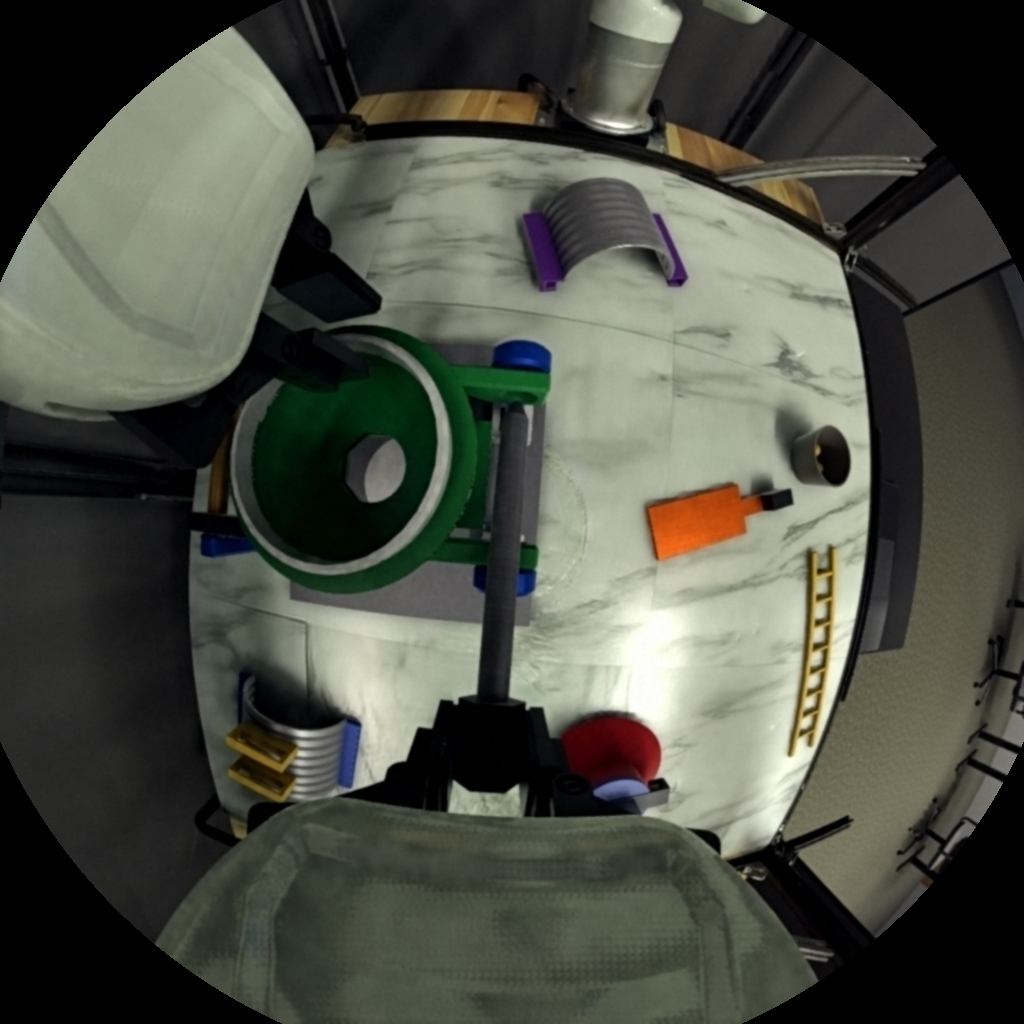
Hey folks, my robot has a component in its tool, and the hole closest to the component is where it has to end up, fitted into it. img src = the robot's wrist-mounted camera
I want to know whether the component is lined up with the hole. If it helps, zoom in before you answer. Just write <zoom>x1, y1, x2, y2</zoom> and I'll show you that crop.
<zoom>450, 370, 570, 490</zoom>
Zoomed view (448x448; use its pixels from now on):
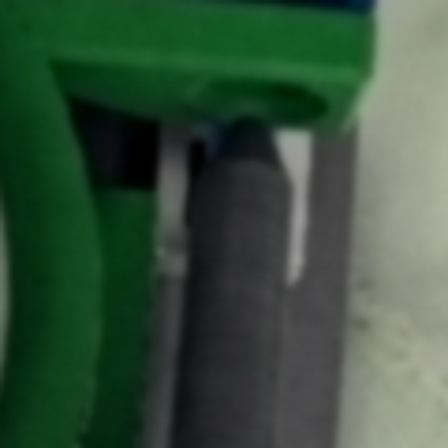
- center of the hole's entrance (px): (257, 101)
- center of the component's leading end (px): (249, 123)
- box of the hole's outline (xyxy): [192, 80, 323, 121]
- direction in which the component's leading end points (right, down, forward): [0.08, -0.95, 0.31]
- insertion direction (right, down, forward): [0.08, -1.00, 0.02]
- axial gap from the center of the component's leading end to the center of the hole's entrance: 3.5 mm
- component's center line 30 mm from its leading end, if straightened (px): (230, 365)
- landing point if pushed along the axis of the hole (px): (252, 96)
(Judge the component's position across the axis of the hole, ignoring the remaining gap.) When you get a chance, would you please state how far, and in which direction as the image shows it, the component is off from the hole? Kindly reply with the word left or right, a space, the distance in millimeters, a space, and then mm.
left 0.7 mm
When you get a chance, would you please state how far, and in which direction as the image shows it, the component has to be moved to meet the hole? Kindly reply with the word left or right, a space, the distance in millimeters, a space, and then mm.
right 0.7 mm
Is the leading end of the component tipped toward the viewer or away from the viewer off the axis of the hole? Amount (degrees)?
away, 17°
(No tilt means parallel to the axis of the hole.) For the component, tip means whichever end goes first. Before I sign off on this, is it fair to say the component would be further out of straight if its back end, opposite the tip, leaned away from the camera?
No
